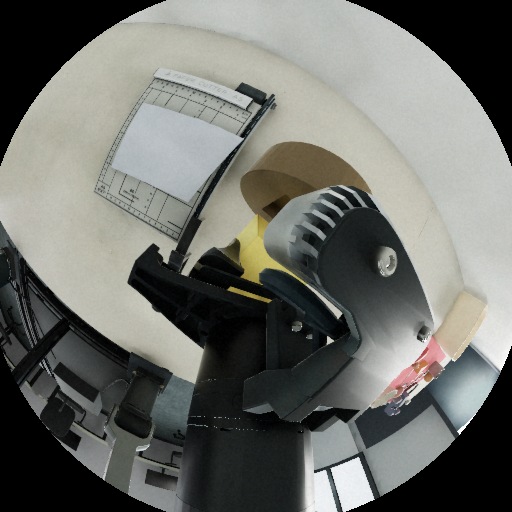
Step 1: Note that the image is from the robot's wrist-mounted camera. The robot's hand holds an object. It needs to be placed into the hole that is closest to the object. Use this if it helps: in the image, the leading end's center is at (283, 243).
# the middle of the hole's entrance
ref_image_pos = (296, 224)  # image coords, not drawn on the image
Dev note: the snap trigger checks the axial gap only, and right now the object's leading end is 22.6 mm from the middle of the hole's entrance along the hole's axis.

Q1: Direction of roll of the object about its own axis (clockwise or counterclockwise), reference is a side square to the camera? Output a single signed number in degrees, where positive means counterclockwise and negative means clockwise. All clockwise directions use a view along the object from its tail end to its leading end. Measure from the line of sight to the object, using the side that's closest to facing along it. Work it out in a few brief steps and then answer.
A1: Across its leading end, its midline runs from (257, 222) to (305, 261)
Square to the camera, that would run from (259, 220) to (306, 266)
So it's rolled about 22° clockwise
Answer: -22
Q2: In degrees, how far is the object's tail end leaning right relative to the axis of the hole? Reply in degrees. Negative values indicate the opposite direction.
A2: -10
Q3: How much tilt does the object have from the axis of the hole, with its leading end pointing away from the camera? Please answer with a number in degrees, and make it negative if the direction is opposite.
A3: -29
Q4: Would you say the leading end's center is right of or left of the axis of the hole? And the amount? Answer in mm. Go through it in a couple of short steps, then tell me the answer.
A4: Leading end at (283, 243), hole at (296, 224)
Gap along the axis ≈ 22.6 mm
Pushed straight in, it lands at (296, 224)
Its miss has a component of 0.1 px right
Scale that way ≈ 1.07 px/mm
Offset = 0.1 / 1.07 = 0.1 mm
Answer: Right, 0.1 mm
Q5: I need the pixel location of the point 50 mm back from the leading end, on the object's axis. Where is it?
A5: (248, 277)
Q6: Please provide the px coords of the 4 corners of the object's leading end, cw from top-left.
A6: (257, 213), (299, 248), (312, 279), (257, 235)
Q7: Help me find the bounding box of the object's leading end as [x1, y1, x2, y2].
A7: [257, 213, 312, 279]
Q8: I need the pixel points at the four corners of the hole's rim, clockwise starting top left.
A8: (261, 209), (285, 194), (336, 243), (302, 244)
